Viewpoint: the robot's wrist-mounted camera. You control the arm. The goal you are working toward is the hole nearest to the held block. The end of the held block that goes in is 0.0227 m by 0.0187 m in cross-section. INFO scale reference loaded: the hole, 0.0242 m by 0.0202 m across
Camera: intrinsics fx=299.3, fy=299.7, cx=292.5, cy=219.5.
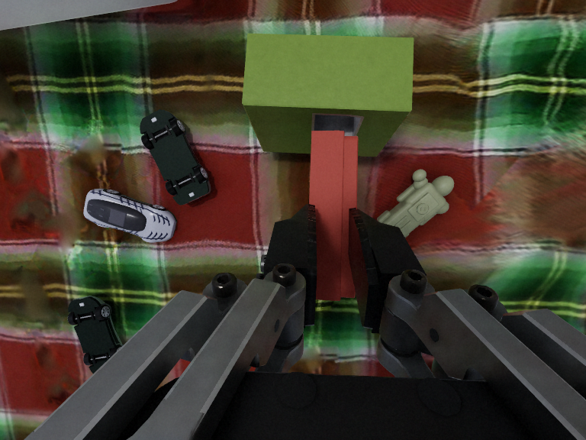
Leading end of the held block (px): [335, 140]
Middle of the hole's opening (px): [335, 126]
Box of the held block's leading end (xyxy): [311, 130, 357, 149]
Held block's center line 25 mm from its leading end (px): [333, 197]
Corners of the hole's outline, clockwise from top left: [315, 114], [361, 116], [353, 137], [313, 135]
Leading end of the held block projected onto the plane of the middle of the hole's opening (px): [336, 117]
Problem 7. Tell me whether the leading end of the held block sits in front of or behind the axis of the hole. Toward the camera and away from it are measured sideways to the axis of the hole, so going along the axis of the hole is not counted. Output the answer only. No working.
In front
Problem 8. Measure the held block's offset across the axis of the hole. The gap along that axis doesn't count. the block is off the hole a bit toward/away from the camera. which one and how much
toward, 10.0 mm
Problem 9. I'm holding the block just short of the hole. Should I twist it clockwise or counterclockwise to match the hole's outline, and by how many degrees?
Clockwise, 6 degrees.
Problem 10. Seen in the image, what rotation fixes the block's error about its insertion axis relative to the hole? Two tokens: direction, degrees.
clockwise 6
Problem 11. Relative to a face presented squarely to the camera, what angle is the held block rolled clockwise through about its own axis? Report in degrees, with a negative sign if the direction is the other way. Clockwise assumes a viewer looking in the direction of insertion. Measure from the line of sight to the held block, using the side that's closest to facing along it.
-1
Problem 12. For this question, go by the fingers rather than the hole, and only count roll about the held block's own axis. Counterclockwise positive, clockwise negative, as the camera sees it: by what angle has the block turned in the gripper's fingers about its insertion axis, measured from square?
6°
